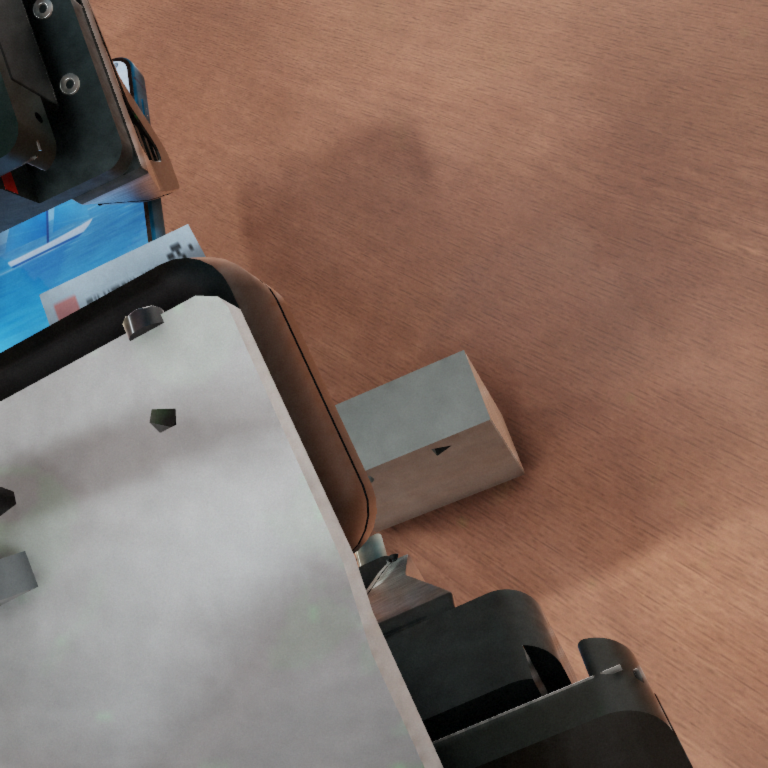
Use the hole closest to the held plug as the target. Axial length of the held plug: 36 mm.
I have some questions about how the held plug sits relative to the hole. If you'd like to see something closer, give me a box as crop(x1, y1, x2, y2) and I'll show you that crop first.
crop(270, 430, 440, 600)
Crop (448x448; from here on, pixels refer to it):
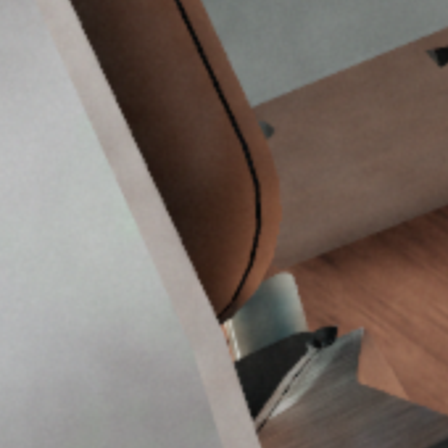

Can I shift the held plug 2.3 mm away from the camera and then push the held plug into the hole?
Not yet. That move goes the wrong way. Tilt the held plug's back end 13° away from the camera, pivoting on its leading end. Move the held plug 2.3 mm towards the camera. Then push it straight in.

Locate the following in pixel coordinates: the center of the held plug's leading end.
(256, 289)

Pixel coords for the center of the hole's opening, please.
(219, 146)

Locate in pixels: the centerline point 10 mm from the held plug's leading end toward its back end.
(279, 374)

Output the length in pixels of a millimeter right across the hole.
9.5

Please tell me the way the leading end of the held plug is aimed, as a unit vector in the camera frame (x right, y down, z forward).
[-0.25, -0.72, 0.65]

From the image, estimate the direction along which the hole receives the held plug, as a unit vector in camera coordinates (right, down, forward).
[-0.27, -0.84, 0.47]

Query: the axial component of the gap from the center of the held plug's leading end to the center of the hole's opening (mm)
15.4 mm

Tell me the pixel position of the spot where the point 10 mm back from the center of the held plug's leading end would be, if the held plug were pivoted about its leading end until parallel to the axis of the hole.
(281, 382)

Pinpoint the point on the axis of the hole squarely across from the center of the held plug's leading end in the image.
(257, 282)

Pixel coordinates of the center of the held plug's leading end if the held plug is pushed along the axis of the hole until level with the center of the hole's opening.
(218, 154)
